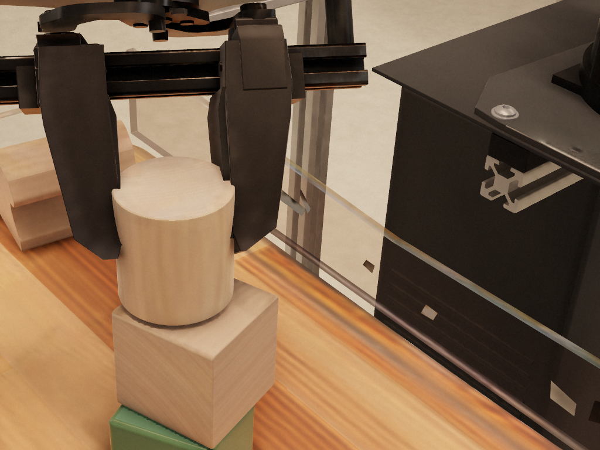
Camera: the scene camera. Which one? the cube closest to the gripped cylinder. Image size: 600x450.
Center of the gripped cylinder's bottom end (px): [176, 290]
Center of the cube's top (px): [196, 302]
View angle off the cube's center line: 52°
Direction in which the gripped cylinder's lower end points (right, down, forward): [-0.05, 0.83, 0.55]
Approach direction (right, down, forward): [-0.06, 0.84, 0.55]
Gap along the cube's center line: 1.2 mm
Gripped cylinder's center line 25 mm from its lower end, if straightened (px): [174, 203]
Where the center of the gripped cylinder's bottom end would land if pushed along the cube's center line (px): [176, 294]
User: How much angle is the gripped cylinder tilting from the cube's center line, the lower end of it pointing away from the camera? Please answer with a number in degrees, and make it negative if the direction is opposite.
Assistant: 0
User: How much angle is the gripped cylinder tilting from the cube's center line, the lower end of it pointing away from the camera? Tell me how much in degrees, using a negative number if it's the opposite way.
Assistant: 0
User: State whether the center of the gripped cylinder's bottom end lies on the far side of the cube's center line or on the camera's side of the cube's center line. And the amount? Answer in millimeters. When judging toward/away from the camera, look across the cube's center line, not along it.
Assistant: Far side, 3.6 mm
